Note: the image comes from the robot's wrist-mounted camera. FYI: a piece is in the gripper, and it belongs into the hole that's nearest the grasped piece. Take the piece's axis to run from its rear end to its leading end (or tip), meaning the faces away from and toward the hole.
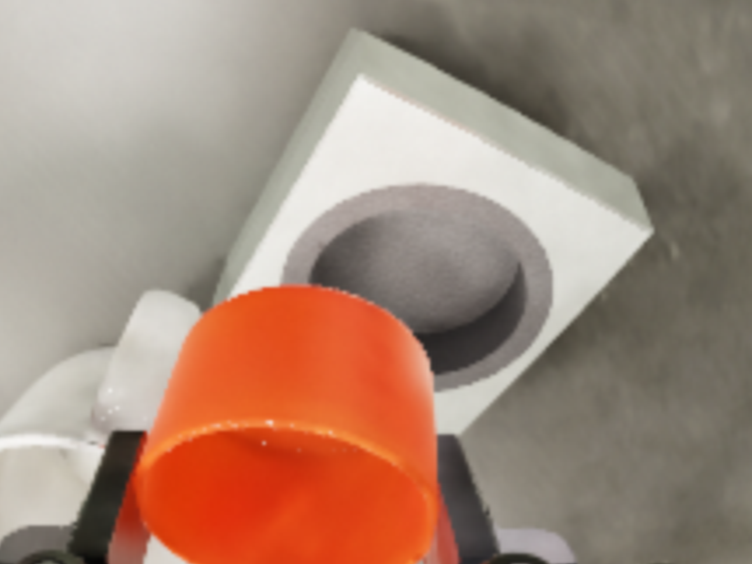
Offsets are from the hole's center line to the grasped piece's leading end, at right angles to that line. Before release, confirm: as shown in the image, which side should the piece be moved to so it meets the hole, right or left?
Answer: Right
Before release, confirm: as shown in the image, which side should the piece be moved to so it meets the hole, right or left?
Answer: Right
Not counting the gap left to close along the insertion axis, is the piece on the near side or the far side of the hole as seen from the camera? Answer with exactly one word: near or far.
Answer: near
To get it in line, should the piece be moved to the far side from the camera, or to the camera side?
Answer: To the far side from the camera, 16.8 mm.
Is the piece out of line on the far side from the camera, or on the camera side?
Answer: On the camera side, 16.8 mm.
